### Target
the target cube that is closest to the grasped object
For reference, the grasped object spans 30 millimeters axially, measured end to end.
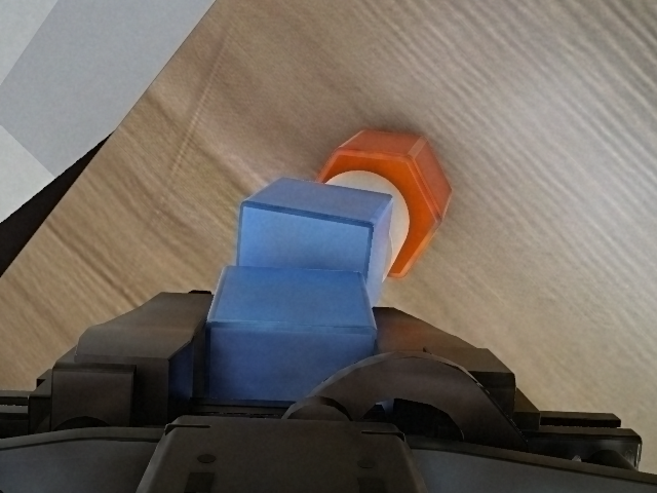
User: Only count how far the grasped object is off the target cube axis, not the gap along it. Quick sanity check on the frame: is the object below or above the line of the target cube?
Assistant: Below
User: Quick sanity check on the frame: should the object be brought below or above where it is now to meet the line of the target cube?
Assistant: Above
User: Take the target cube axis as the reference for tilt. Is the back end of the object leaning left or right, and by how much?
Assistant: Right, 15.3°
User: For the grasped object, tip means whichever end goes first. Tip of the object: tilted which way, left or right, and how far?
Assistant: 15.3° to the left
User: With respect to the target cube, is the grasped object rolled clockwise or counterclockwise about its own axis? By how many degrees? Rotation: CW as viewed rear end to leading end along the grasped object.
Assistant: counterclockwise, 2.6 degrees
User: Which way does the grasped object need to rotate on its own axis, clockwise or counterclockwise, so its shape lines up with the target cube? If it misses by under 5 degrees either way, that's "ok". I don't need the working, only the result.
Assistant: ok
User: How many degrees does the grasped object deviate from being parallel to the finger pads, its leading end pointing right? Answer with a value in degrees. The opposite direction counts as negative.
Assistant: -0.1
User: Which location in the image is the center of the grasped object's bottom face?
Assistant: [289, 332]
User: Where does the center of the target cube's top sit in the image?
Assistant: [299, 274]
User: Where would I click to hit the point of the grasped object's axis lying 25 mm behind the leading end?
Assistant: [288, 388]
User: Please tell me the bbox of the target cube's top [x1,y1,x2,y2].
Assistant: [229, 200, 375, 347]
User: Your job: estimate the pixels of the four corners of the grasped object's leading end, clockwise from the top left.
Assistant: [222, 262], [364, 270], [353, 397], [218, 391]
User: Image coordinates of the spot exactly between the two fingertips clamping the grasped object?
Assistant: [288, 356]
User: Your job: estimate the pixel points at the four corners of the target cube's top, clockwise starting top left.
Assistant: [238, 200], [375, 223], [359, 347], [229, 320]
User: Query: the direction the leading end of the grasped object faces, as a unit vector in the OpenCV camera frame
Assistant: [-0.04, -0.29, 0.96]
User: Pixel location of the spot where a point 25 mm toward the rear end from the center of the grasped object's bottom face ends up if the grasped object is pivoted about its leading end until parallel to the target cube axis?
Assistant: [251, 386]
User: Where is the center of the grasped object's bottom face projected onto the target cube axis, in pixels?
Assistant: [290, 285]
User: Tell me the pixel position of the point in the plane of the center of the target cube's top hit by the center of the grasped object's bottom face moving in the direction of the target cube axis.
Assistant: [298, 319]
